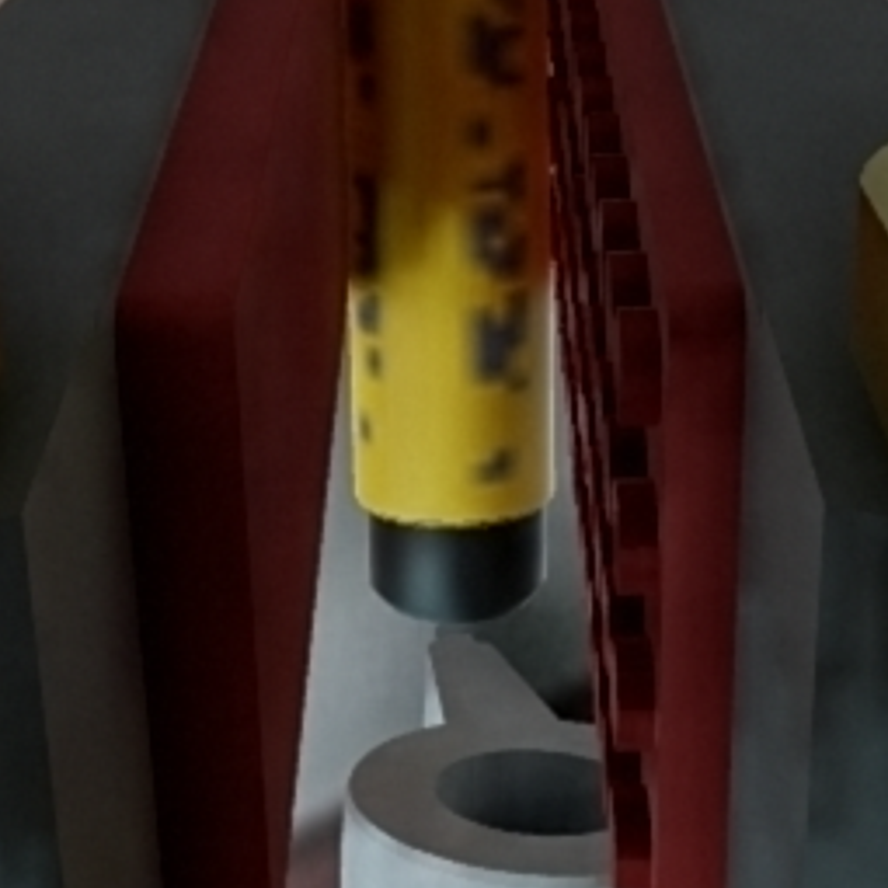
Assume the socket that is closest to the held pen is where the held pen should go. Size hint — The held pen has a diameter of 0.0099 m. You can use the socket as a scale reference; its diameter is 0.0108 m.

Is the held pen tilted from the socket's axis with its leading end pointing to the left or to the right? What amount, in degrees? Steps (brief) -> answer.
Leading end at (456, 600)
20 mm back along its center line: (448, 210)
If it were straight, that would be at (475, 211)
The difference has a component of 26.2 px to the left
At about 20.43 px/mm, that's 26.2 / 20.43 = 1.3 mm
Its tail end leans asin(1.3 / 20) = 4° that way, so its leading end points to the right
Answer: right, 4°
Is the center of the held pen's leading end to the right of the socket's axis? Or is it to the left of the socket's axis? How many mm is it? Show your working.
Leading end at (456, 600), socket at (538, 791)
Gap along the axis ≈ 9.9 mm
Pushed straight in, it lands at (448, 781)
Its miss has a component of 90.8 px to the left
Scale that way ≈ 19.44 px/mm
Offset = 90.8 / 19.44 = 4.7 mm
Answer: left, 4.7 mm
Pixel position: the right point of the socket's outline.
(645, 797)
